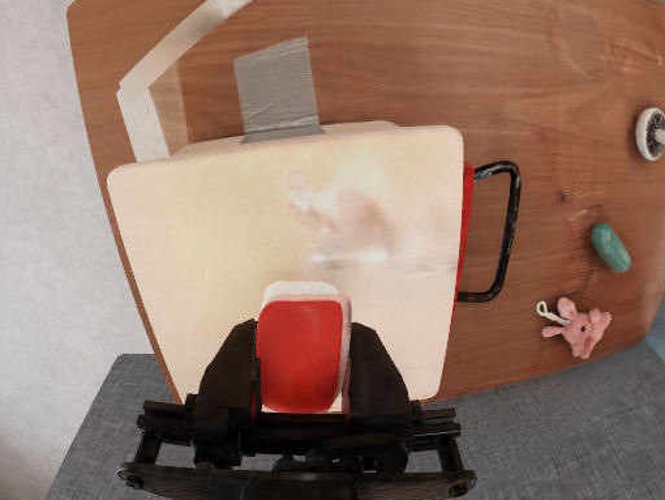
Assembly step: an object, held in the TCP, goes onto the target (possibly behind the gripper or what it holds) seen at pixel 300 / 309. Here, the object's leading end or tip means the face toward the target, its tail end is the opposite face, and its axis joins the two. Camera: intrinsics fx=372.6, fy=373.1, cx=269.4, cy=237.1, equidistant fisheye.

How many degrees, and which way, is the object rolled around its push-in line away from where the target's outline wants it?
7° clockwise.
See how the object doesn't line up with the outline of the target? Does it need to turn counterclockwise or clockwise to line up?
counterclockwise
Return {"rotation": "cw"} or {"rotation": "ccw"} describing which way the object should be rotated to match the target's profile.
{"rotation": "ccw"}
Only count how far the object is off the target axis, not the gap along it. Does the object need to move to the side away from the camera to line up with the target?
Yes
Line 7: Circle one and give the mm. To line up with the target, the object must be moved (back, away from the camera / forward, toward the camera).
Back, away from the camera, 9.1 mm
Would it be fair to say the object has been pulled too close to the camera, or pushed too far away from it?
pulled
